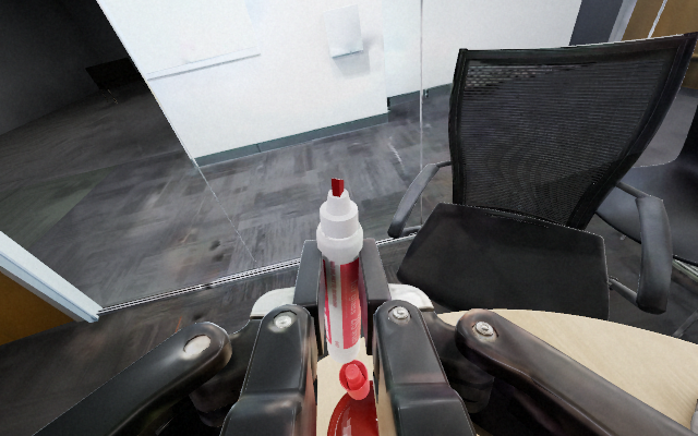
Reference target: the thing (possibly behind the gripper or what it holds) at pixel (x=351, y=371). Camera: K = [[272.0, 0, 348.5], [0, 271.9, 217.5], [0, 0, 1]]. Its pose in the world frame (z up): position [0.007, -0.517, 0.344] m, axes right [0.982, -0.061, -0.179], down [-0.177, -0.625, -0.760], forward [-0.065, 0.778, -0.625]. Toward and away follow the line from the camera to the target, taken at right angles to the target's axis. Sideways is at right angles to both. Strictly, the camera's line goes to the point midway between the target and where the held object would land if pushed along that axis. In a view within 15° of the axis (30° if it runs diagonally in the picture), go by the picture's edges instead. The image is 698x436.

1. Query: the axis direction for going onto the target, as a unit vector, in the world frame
[0.00, 0.00, -1.00]

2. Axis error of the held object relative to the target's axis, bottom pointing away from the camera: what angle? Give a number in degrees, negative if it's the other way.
+4.2

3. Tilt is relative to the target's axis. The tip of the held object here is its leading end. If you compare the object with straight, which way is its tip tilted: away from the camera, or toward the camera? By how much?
Away from the camera, 4.2 degrees

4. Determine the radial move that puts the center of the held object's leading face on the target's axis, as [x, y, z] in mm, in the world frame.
[0.0, -3.0, 0.0]

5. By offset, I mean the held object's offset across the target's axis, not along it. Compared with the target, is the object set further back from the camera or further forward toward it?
Further back

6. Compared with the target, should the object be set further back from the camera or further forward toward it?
Further forward

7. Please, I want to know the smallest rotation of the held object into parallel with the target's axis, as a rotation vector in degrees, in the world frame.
[-1, -10, 0]

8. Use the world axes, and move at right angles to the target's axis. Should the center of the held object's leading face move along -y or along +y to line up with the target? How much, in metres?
0.003 m -y

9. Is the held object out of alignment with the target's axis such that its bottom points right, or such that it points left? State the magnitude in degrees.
9.1° left

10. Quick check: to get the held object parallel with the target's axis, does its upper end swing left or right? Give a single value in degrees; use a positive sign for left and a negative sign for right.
+9.1

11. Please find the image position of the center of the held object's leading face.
(343, 347)

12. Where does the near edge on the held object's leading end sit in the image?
(350, 362)

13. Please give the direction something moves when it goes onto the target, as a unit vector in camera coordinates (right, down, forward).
[0.18, 0.76, 0.63]

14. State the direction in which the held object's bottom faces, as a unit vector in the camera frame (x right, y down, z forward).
[0.01, 0.77, 0.64]

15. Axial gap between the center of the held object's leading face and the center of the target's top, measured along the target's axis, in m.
0.026 m

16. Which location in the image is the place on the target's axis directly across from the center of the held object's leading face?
(344, 352)

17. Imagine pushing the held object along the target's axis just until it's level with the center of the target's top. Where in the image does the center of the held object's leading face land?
(351, 366)

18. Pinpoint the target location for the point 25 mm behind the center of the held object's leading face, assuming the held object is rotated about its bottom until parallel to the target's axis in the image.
(334, 324)
